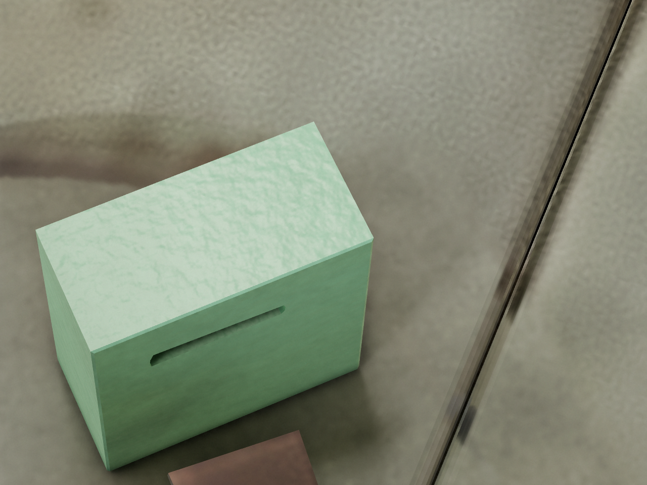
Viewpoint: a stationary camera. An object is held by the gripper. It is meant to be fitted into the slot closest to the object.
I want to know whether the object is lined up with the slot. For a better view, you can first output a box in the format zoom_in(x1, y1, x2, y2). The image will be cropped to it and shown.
zoom_in(0, 85, 400, 485)
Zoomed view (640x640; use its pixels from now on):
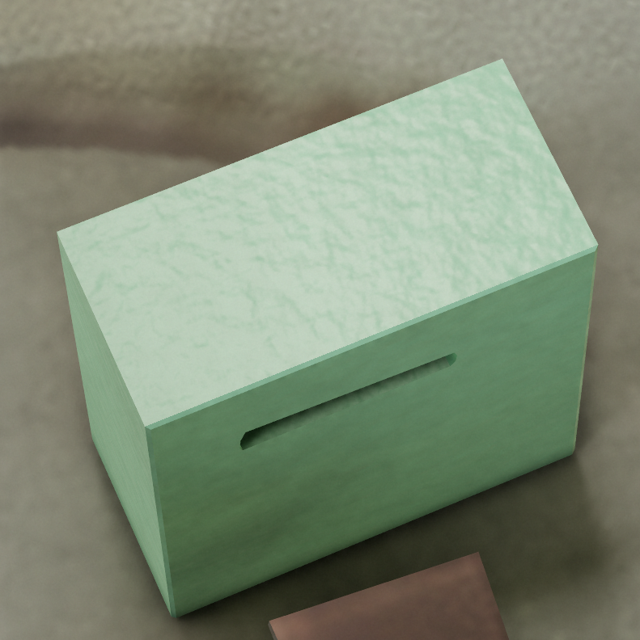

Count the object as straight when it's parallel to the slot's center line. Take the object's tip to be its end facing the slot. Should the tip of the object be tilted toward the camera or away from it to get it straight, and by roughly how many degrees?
Away from the camera, 2.7°

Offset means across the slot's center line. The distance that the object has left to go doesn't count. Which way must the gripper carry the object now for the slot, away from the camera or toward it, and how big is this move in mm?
Away from the camera, 1.2 mm.

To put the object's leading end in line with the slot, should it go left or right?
Right

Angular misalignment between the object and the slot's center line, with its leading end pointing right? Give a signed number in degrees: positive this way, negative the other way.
4.7
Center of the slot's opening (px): (348, 398)
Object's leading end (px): (373, 587)
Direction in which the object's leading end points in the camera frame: [-0.35, -0.87, 0.34]
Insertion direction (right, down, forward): [-0.42, -0.83, 0.38]
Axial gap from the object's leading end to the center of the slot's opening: 27.3 mm
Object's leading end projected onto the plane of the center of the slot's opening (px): (295, 420)
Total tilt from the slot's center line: 5.4°
